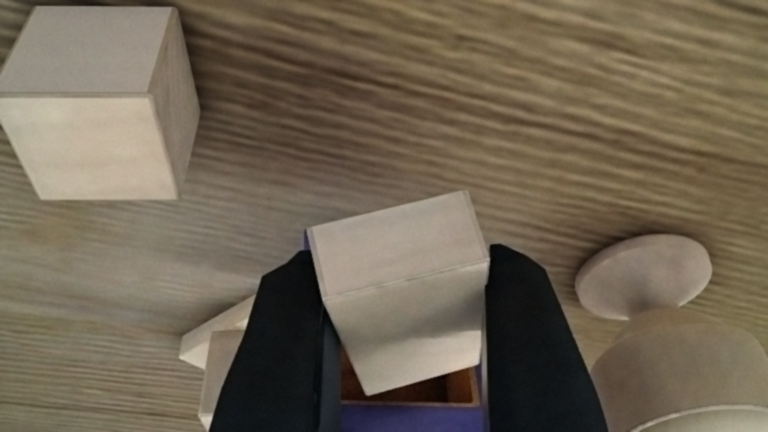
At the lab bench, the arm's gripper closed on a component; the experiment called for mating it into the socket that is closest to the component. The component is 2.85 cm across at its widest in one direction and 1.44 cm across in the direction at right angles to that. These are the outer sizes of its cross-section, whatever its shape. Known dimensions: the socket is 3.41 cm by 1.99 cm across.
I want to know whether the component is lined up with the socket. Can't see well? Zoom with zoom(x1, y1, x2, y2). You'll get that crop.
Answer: zoom(200, 32, 600, 432)
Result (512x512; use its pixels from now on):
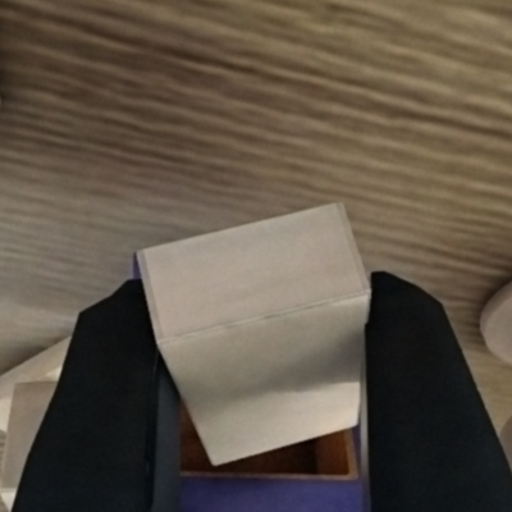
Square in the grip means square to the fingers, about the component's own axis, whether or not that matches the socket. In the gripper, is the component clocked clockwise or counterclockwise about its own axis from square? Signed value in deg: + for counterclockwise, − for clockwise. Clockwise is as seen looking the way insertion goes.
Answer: +14
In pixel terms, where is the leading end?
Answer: [274, 411]
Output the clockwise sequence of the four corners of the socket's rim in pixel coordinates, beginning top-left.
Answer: [175, 380], [338, 387], [349, 475], [175, 471]
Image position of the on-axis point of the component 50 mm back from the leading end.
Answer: [257, 302]
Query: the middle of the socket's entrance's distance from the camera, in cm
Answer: 18.1 cm
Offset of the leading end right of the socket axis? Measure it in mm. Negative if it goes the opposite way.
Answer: +1.7
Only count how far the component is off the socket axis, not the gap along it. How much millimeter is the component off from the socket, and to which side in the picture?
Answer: 1.7 mm to the right
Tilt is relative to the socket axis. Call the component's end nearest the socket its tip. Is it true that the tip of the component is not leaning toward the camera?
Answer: Yes
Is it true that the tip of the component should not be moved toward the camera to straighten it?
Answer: No
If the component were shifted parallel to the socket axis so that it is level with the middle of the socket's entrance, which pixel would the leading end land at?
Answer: [265, 437]
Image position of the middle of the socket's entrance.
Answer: [260, 427]
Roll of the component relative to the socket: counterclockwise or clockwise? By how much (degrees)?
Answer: Counterclockwise, 12 deg
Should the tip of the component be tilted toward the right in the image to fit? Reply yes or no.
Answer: no
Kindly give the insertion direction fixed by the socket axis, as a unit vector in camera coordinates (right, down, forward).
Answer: [-0.13, 0.65, 0.74]
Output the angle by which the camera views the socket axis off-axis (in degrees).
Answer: 30 deg
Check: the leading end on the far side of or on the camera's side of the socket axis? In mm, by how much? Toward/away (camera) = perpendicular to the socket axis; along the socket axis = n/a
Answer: Camera's side, 1.8 mm
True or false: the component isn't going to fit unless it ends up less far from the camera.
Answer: False
